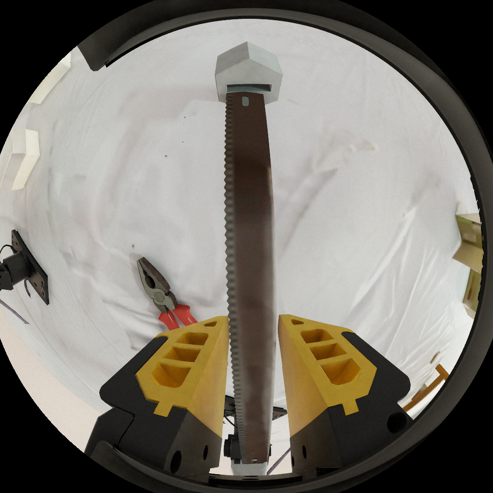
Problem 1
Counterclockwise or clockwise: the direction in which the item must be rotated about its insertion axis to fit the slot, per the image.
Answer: counterclockwise
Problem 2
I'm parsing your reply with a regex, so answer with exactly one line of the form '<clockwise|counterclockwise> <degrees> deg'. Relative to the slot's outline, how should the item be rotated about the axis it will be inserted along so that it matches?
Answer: counterclockwise 4 deg
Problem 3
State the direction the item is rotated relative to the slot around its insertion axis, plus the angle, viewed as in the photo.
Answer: clockwise, 4°
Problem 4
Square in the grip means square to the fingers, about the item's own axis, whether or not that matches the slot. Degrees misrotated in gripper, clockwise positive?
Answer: +5°
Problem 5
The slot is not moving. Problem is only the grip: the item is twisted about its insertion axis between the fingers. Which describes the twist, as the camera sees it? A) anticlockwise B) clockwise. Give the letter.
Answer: B
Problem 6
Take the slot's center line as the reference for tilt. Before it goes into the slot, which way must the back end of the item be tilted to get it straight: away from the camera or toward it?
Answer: The back end must be tilted 3° toward the camera.
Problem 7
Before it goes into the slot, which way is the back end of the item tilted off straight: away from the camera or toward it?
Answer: The back end is tilted 3° away from the camera.
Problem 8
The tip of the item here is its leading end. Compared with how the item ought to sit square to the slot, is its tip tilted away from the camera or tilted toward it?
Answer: Toward it
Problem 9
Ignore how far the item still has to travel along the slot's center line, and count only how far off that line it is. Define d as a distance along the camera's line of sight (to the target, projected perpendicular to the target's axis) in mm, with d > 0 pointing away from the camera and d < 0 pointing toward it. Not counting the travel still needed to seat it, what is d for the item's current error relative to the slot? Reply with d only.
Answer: 2.0
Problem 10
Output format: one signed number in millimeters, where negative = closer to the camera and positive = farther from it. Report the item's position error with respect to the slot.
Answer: 2.0
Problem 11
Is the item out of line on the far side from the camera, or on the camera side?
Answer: On the far side from the camera, 2.0 mm.
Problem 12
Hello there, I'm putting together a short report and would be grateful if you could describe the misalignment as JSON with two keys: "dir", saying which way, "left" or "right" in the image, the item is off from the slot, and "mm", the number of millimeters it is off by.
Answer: {"dir": "left", "mm": 3.1}
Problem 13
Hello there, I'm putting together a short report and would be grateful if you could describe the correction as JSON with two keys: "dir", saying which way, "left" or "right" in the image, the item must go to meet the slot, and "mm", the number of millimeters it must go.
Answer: {"dir": "right", "mm": 3.1}
